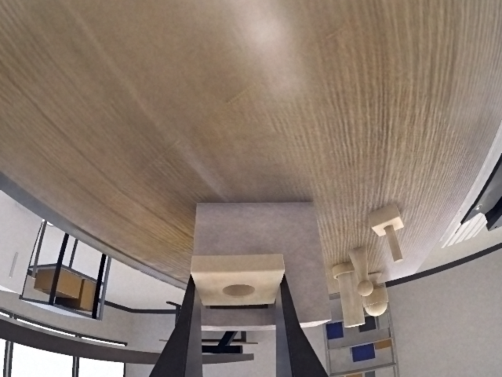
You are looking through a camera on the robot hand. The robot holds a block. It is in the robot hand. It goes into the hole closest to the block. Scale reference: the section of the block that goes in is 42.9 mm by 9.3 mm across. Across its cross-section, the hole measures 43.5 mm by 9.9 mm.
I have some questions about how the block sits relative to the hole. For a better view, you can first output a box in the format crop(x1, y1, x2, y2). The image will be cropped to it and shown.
crop(170, 220, 310, 360)
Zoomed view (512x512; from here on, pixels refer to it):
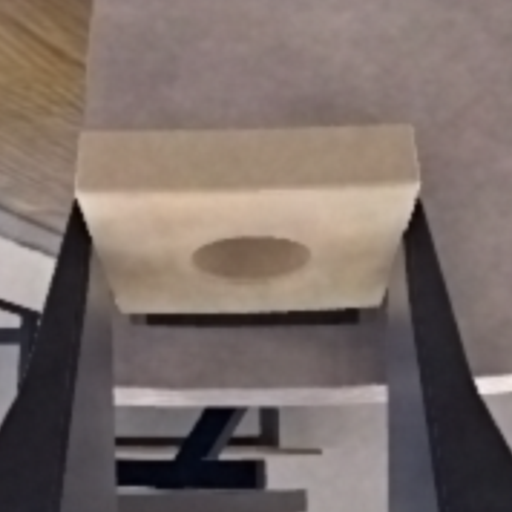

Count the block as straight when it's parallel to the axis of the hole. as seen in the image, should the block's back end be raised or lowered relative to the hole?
it should be lowered.

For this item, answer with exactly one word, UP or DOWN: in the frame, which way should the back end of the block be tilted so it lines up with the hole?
DOWN

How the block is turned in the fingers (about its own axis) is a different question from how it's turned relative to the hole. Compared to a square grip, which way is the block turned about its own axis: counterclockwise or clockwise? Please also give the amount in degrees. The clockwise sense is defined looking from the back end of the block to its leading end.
2° counterclockwise

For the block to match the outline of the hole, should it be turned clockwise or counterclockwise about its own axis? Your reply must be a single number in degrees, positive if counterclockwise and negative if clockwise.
-1

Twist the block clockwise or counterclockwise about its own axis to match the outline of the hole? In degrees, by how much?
1° clockwise
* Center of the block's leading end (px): [249, 288]
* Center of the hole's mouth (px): [252, 299]
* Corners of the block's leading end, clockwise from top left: [120, 263], [376, 256], [382, 307], [118, 315]
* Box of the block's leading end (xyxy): [118, 256, 382, 315]
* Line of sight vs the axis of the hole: 11°
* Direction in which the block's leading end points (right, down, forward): [-0.04, 0.71, 0.71]
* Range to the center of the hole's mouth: 17.4 cm
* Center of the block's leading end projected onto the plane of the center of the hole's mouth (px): [249, 302]
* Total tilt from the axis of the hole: 9°
